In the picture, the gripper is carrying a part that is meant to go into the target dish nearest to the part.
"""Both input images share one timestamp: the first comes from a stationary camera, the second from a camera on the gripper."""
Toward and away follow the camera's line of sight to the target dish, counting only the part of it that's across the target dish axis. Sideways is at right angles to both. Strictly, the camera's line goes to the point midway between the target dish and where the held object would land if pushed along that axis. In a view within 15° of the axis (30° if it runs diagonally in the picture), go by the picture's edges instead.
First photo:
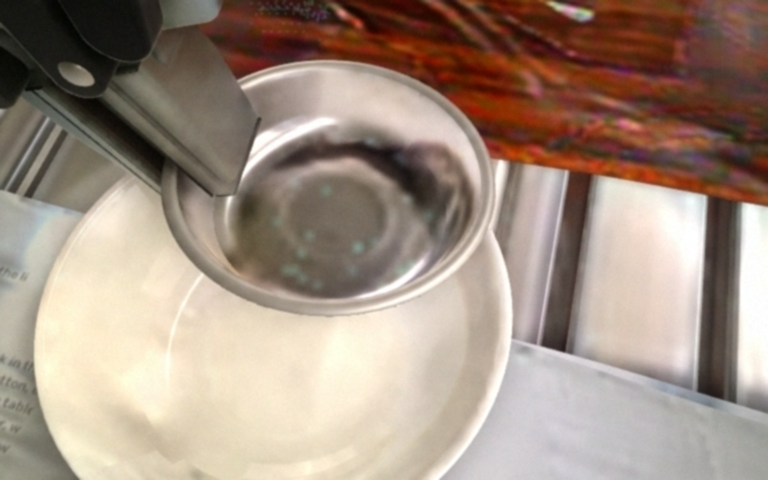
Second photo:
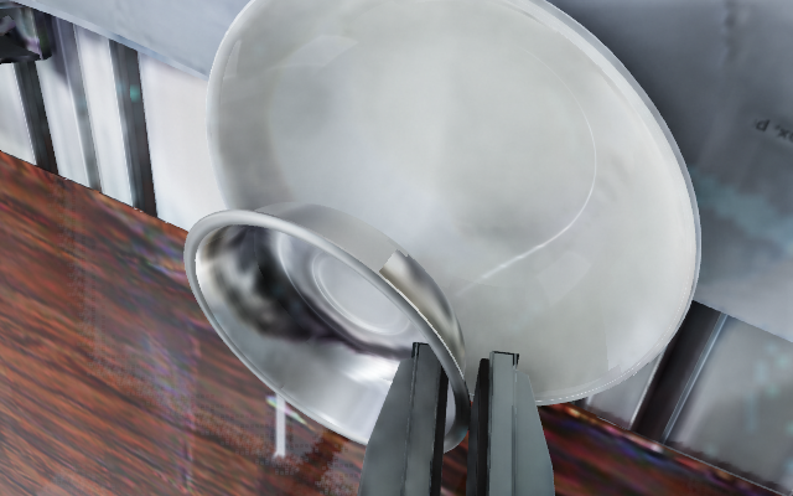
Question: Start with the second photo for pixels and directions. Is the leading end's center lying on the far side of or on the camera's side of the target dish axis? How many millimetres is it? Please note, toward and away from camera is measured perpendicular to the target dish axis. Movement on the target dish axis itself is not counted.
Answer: 20.5 mm to the far side
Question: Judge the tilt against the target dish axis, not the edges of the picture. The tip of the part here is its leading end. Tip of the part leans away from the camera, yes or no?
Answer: No
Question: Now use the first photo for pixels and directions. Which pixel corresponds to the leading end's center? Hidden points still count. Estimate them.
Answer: [331, 216]
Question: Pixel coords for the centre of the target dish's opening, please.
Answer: [272, 299]
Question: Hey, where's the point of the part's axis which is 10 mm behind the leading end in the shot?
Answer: [331, 186]
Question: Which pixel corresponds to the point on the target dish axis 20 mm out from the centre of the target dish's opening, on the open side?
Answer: [254, 259]
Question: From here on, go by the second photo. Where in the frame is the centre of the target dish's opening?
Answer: [423, 213]
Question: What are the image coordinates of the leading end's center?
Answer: [361, 290]
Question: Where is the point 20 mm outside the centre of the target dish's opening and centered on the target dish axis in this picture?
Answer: [372, 275]
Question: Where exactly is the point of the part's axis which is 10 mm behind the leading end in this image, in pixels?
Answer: [333, 325]
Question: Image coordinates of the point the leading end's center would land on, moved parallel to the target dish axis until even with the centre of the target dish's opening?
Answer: [378, 269]
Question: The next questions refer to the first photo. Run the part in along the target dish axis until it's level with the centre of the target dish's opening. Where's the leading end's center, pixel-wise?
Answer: [334, 232]
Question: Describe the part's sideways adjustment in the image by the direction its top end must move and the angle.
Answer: Left, 7°
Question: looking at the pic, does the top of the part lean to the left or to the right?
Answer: right
